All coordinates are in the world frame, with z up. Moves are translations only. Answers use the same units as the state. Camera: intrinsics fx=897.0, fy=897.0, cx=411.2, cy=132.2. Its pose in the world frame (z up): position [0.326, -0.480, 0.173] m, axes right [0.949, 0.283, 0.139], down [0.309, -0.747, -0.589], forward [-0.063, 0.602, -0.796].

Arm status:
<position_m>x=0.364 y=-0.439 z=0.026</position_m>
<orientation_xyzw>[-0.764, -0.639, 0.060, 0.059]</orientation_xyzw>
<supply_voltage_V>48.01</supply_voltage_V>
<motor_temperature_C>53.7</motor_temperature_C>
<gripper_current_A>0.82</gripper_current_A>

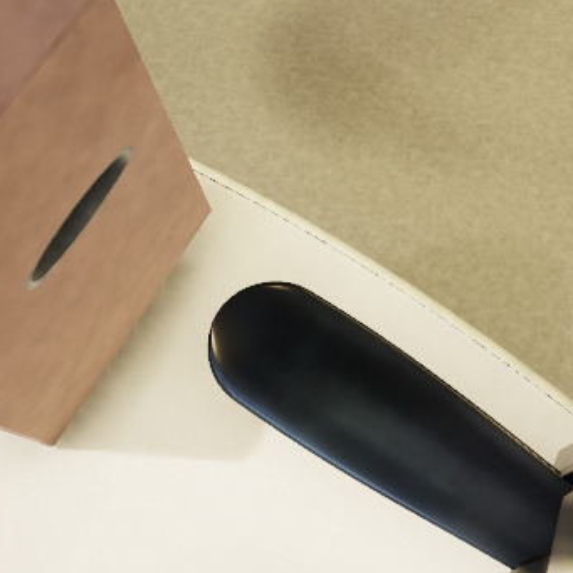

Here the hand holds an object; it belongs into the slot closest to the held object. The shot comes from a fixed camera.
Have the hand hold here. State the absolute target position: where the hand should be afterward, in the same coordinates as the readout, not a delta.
x=0.364 y=-0.439 z=0.026
